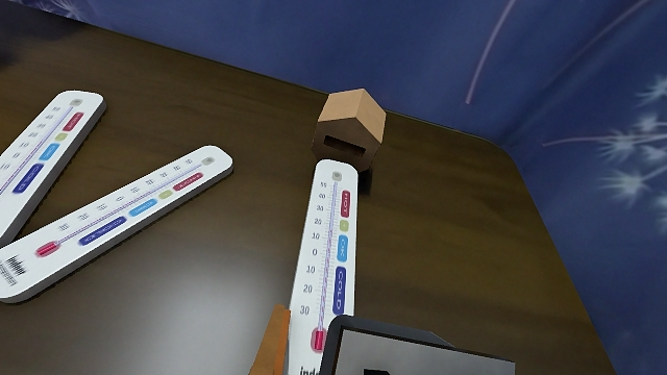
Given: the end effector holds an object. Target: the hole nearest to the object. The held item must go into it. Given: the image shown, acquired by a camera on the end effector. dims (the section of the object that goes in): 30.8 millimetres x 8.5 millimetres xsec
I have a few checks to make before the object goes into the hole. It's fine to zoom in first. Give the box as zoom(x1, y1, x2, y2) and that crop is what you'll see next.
zoom(190, 10, 450, 270)
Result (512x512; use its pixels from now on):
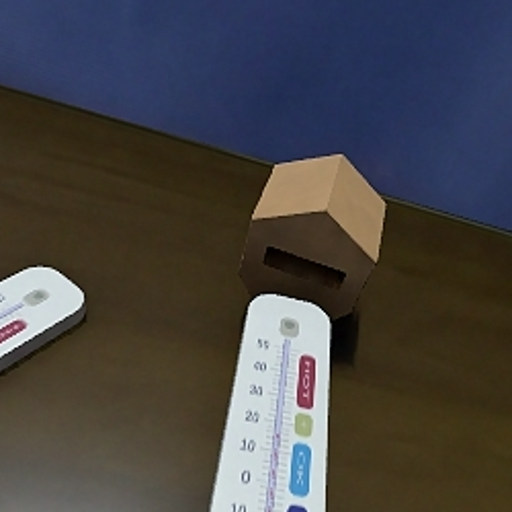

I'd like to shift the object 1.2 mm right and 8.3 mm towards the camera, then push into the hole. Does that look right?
No. Tilt the object's tail end 7.3° left and 2.2° away from the camera, pivoting on its leading end. Then make that move, and guide it straight in.
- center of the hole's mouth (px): [304, 268]
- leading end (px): [289, 305]
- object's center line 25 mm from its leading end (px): [284, 354]
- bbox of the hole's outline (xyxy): [262, 245, 347, 290]
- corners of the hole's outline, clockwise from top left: [267, 245], [347, 273], [339, 290], [262, 264]
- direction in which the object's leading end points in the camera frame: [0.08, -0.73, 0.68]
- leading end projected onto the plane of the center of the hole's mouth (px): [296, 283]
